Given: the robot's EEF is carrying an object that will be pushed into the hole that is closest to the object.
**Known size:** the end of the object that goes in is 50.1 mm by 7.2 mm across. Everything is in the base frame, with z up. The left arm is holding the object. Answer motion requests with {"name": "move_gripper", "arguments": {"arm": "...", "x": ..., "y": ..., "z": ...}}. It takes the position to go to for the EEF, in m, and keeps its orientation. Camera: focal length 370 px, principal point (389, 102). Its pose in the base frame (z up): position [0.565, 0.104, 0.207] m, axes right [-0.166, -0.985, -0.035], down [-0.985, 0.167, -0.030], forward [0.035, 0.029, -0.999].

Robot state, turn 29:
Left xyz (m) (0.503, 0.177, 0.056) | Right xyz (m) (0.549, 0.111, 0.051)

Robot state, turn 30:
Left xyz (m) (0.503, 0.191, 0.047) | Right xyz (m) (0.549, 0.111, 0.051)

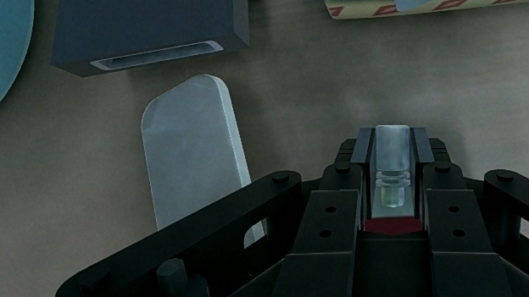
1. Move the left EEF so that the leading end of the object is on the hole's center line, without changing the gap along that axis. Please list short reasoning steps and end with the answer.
Now at (0.503, 0.191, 0.047)
Move by (0.005, 0.000, 0.017)
x: 0.503 + 0.005 = 0.508
y: 0.191 + 0.000 = 0.191
z: 0.047 + 0.017 = 0.064
Final answer: {"name": "move_gripper", "arguments": {"arm": "left", "x": 0.508, "y": 0.191, "z": 0.064}}

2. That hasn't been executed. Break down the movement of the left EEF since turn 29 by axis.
(0.000, 0.014, -0.009)

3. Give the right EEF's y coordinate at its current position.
0.111

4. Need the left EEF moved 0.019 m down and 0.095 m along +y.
{"name": "move_gripper", "arguments": {"arm": "left", "x": 0.503, "y": 0.286, "z": 0.028}}
